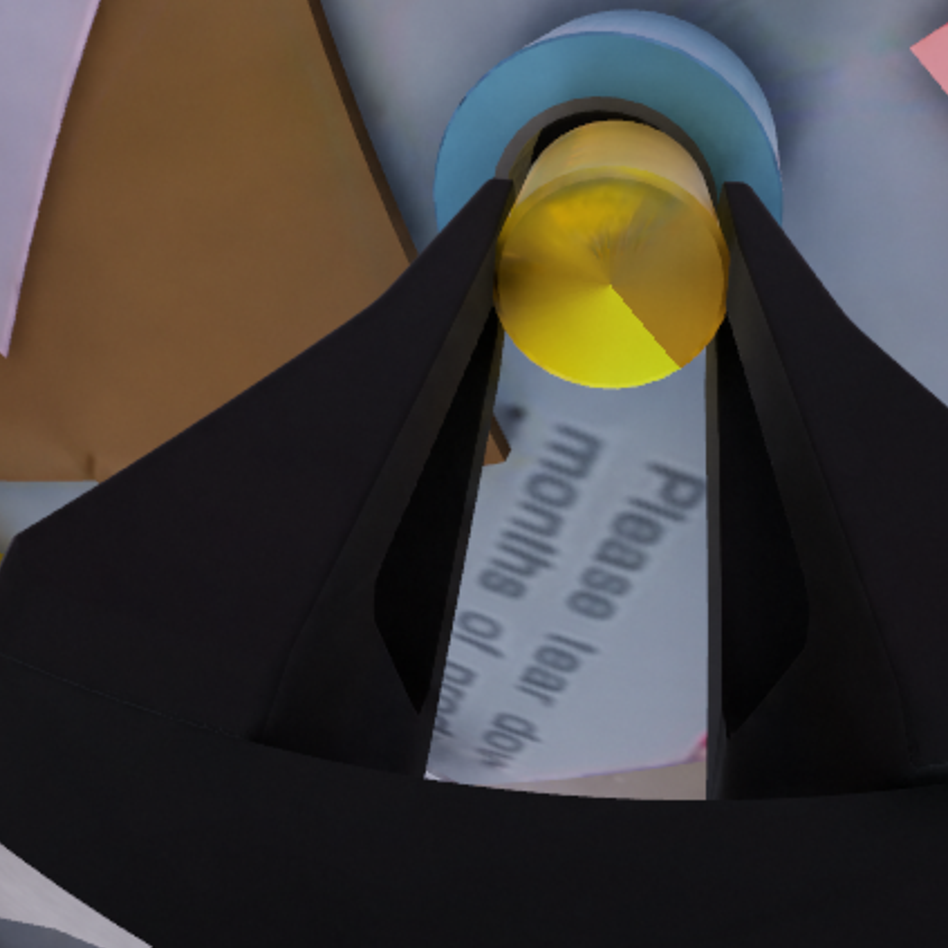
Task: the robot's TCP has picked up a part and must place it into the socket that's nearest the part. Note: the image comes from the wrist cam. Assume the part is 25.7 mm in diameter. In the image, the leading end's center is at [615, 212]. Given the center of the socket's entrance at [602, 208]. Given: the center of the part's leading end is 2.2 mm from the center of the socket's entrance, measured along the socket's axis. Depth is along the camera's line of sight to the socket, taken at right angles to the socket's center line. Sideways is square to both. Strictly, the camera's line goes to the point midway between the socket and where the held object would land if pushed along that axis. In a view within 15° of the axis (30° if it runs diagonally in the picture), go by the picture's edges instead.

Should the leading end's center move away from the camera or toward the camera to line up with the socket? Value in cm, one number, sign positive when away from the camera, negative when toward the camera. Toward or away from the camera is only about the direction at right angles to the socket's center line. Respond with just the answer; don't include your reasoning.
0.1

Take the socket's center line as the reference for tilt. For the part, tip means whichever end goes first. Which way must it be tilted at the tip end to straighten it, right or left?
right

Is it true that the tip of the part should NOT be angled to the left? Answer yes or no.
yes

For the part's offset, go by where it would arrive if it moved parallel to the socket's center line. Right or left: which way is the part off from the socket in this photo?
It's off to the right.

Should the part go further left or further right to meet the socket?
left

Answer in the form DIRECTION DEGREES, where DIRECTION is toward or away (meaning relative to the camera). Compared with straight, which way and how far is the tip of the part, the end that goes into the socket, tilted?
away 5.6

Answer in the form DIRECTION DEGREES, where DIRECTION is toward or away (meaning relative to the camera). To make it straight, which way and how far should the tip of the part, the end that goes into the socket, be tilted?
toward 5.6
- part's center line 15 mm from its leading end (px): [613, 245]
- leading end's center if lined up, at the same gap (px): [600, 213]
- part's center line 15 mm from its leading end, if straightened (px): [597, 251]
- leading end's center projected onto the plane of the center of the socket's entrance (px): [617, 207]
